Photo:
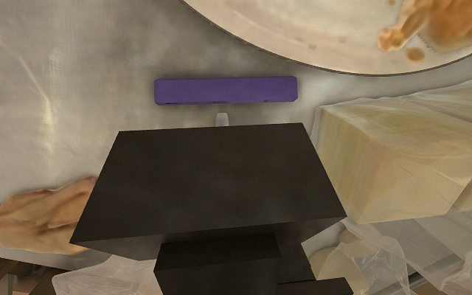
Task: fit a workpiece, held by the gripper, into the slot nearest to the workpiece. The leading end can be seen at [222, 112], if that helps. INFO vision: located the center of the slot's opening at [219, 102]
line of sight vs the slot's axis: 73°
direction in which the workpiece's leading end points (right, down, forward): [-0.01, -0.97, -0.22]
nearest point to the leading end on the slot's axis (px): [219, 113]
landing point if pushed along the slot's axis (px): [221, 100]
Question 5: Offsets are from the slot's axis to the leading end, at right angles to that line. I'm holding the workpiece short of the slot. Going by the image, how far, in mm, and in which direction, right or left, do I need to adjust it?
2.0 mm, left
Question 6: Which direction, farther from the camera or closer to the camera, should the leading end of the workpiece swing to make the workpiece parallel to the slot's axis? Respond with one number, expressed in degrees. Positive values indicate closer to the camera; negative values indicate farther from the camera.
-15
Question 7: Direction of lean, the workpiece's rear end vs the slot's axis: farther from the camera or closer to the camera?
farther
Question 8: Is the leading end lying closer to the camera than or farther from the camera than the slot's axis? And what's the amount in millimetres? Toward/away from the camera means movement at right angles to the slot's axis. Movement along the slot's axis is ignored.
Can't tell exactly from this view: probably between 7.0 mm closer and 7.0 mm farther. I'd look again from closer, or from another side.
